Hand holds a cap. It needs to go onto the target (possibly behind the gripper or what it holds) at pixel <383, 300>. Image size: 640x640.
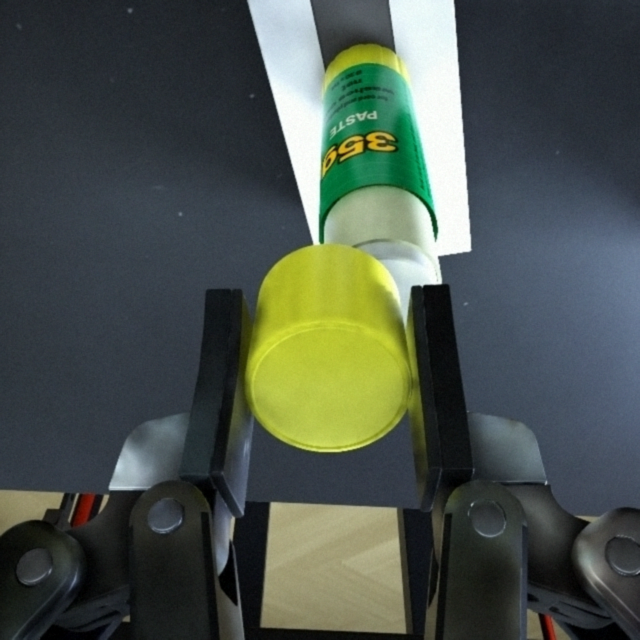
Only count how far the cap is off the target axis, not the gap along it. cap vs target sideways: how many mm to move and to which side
12 mm, right

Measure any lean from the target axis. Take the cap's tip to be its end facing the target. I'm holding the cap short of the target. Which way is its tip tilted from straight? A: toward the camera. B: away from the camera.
B

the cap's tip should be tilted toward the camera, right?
yes

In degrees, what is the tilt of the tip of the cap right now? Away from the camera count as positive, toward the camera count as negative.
+12°

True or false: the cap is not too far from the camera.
True

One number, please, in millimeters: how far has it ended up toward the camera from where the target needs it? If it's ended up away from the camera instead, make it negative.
+4 mm

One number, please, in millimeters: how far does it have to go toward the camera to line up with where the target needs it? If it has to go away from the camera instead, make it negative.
-4 mm
